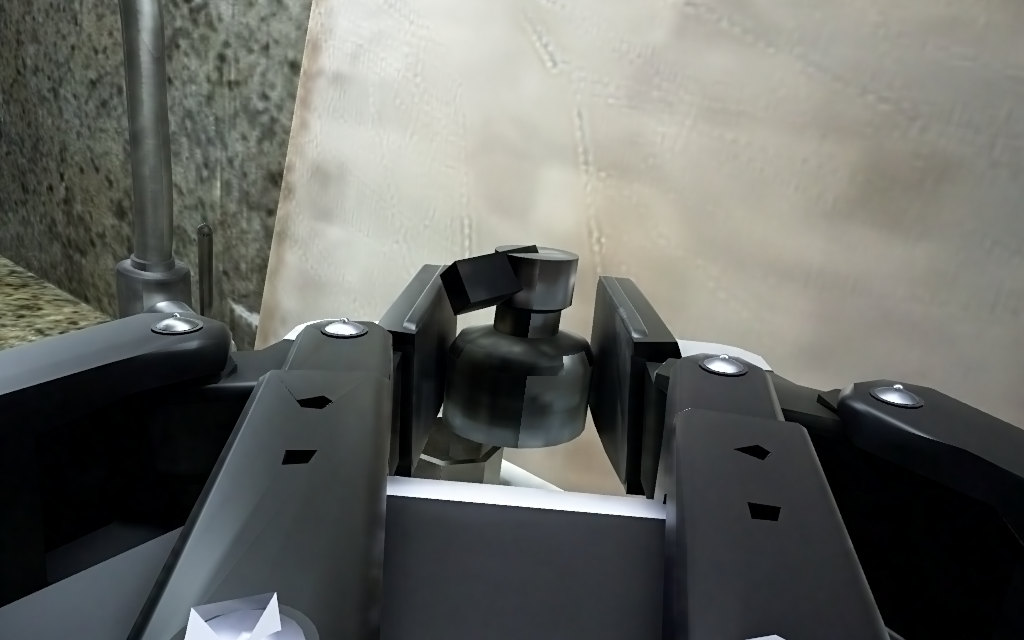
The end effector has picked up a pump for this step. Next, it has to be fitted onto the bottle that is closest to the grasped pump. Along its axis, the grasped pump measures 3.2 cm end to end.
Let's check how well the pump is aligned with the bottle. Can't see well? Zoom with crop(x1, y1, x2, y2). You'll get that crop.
crop(330, 140, 700, 510)
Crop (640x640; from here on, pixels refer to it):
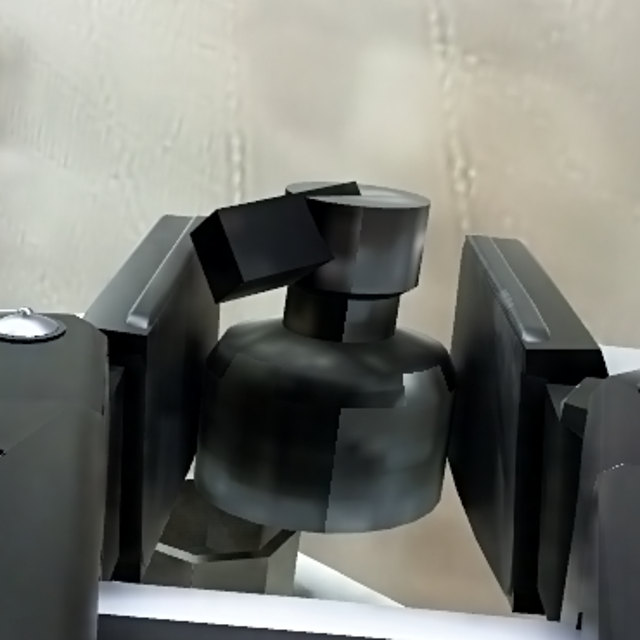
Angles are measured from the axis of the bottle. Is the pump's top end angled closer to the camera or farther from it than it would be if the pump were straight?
It's angled farther from the camera.
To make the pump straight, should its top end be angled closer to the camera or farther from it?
It should be angled closer to the camera.
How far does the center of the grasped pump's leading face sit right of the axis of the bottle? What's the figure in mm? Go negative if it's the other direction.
11.1
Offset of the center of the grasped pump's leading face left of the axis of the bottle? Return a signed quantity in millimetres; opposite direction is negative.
-11.1
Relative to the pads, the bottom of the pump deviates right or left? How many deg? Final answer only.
left, 3°
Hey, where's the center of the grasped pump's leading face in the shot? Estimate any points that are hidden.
[317, 487]
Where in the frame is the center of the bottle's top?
[205, 514]
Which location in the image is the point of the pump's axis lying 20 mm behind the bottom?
[343, 297]
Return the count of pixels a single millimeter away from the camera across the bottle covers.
4.7
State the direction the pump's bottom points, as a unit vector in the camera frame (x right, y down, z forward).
[-0.13, 0.96, 0.24]
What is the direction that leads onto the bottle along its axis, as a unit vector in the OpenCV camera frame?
[-0.13, 0.94, 0.31]
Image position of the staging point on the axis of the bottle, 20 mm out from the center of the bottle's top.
[225, 331]
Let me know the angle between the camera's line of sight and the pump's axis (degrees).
68°
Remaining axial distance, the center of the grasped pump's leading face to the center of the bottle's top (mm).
4.5 mm
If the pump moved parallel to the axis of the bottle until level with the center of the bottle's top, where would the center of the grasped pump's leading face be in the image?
[312, 526]
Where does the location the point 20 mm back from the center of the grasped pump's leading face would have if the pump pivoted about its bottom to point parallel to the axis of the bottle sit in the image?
[344, 301]
